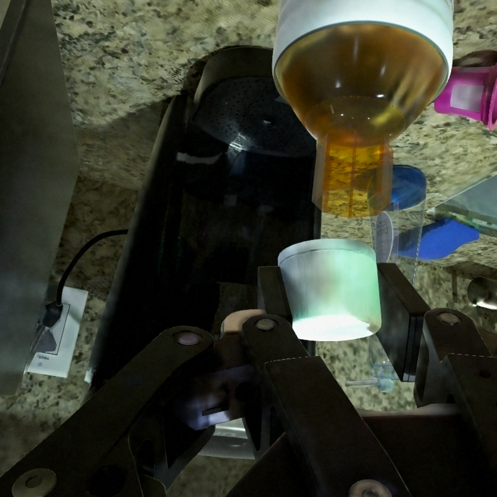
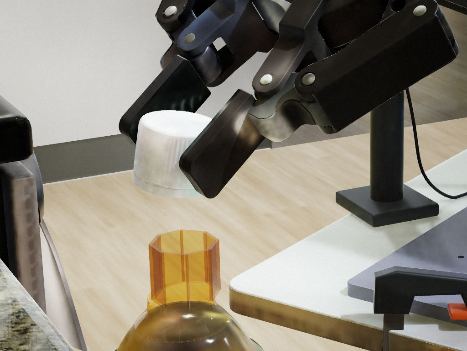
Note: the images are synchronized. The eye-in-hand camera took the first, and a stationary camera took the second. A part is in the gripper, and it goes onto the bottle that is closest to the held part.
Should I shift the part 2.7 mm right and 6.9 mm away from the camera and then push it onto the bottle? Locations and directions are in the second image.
Not yet. That move goes the wrong way. Swing the part's back end 8 deg left, pivoting on its leading end. Move the part 2.7 mm right and 6.9 mm towards the camera. Then push it straight on.
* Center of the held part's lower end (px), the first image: (325, 257)
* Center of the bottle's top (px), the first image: (350, 203)
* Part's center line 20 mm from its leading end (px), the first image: (328, 316)
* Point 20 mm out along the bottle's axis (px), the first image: (346, 258)
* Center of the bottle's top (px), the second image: (183, 241)
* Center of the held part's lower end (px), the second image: (173, 183)
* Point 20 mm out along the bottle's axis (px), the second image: (181, 192)
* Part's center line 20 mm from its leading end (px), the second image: (178, 133)
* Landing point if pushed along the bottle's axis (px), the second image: (176, 235)
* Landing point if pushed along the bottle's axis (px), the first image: (331, 198)
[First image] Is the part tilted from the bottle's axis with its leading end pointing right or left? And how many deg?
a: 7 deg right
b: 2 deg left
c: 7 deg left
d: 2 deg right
c
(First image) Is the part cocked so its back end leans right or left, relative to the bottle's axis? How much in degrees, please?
Right, 7 deg
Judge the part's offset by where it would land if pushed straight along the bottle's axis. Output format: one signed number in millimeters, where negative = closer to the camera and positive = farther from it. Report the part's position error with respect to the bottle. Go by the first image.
-3.2
